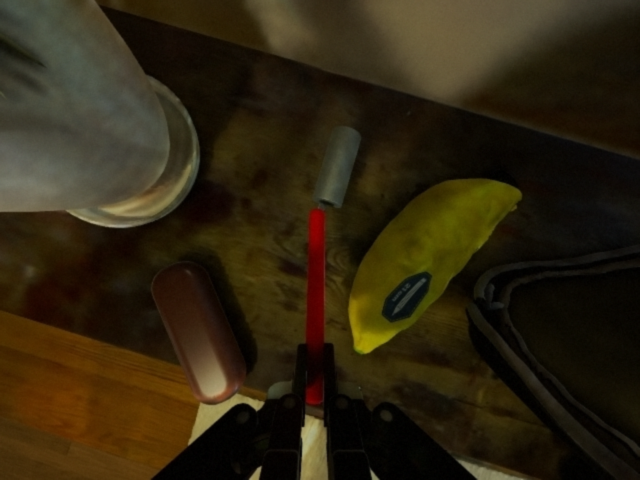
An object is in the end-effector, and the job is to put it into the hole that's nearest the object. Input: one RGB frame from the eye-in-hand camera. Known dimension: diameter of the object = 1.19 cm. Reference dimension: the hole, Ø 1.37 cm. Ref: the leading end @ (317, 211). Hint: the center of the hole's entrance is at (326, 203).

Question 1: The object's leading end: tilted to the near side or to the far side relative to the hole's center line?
far side
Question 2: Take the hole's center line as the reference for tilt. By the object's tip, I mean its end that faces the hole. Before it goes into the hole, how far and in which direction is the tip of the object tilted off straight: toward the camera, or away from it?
18° away from the camera
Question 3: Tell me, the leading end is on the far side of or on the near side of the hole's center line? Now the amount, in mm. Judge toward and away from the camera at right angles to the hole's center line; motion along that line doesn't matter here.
Can't tell exactly from this view: probably between 13.0 mm to the near side and 4.0 mm to the far side. A closer look or another angle would help.
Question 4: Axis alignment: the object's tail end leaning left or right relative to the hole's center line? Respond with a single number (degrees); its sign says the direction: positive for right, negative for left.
+14
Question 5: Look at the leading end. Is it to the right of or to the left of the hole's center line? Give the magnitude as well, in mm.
left, 5.4 mm
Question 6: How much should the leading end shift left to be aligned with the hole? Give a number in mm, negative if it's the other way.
-5.4
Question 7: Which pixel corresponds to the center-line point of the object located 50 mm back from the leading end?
(316, 274)
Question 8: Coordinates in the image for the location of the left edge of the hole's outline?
(318, 200)
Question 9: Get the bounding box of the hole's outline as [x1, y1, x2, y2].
[318, 200, 334, 205]
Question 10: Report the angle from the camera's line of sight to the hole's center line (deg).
78°
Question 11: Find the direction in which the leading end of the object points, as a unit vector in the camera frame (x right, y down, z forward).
[0.01, -0.94, 0.33]
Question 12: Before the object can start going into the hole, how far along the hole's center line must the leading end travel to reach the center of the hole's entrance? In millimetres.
10.0 mm
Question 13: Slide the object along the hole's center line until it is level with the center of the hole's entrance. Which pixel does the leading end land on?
(320, 198)
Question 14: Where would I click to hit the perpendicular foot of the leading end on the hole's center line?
(323, 214)
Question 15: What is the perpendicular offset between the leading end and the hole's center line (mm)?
10.1 mm
